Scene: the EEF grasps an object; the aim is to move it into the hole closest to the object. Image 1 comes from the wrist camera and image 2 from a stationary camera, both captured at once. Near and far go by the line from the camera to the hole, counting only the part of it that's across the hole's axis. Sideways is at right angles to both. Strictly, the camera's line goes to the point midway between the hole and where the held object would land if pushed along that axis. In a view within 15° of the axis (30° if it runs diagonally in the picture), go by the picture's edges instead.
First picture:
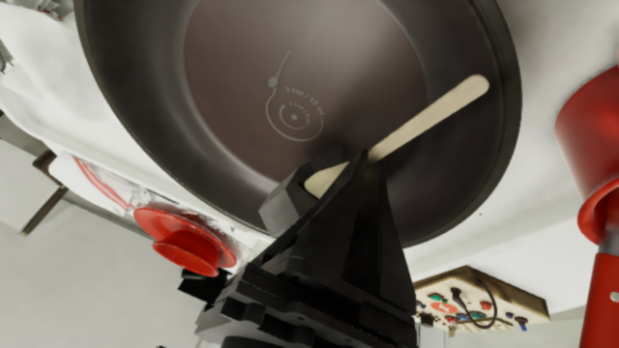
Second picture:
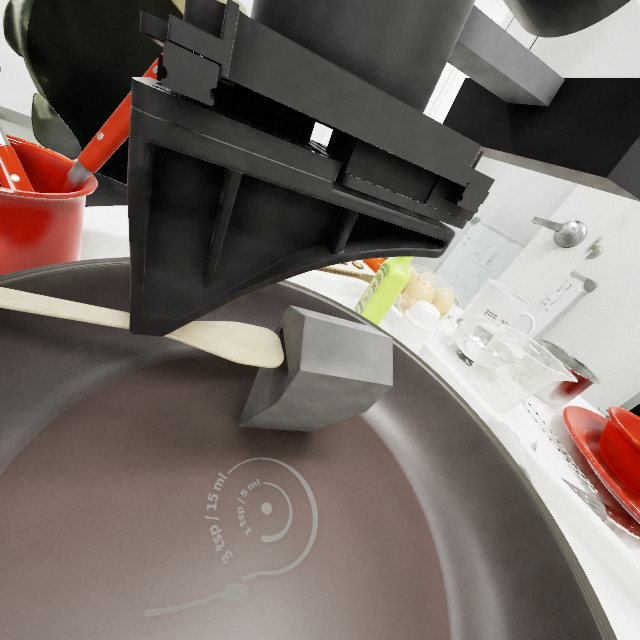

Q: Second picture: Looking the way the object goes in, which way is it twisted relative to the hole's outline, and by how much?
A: Counterclockwise, 7°

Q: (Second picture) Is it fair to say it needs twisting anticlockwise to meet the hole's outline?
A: No
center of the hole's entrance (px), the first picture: x=313, y=194
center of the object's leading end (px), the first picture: x=315, y=195
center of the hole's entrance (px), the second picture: x=283, y=350
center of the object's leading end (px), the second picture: x=281, y=349
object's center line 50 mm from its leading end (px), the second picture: x=173, y=329
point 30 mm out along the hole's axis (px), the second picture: x=223, y=339
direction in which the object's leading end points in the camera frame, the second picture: [0.87, 0.21, 0.44]
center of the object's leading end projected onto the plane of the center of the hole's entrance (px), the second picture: x=283, y=349
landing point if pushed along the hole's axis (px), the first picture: x=314, y=195

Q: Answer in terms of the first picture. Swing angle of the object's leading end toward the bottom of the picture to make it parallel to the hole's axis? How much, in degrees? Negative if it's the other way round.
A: -1

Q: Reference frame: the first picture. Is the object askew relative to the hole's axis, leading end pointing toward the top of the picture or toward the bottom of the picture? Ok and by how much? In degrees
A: down, 1°
